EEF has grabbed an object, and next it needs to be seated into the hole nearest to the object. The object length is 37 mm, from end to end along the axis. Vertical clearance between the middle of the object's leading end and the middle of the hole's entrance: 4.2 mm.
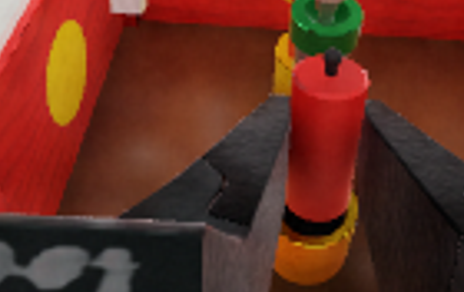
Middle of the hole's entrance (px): (312,203)
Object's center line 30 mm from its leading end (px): (329,82)
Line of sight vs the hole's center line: 30.9 degrees
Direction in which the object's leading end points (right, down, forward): [-0.06, 0.85, 0.53]
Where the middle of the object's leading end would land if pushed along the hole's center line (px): (314,207)
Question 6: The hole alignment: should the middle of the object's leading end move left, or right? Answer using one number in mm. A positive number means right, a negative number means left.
-1
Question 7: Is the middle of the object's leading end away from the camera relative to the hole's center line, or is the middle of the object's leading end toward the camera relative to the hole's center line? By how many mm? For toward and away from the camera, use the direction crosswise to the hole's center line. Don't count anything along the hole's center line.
Toward, 1 mm
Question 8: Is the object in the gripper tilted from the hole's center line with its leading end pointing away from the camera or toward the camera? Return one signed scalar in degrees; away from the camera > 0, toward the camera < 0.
-11.6
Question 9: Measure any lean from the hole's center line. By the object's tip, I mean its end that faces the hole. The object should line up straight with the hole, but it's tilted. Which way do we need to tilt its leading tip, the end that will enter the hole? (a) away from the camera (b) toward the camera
a
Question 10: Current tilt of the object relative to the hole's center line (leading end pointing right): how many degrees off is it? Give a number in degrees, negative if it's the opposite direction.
+2.3
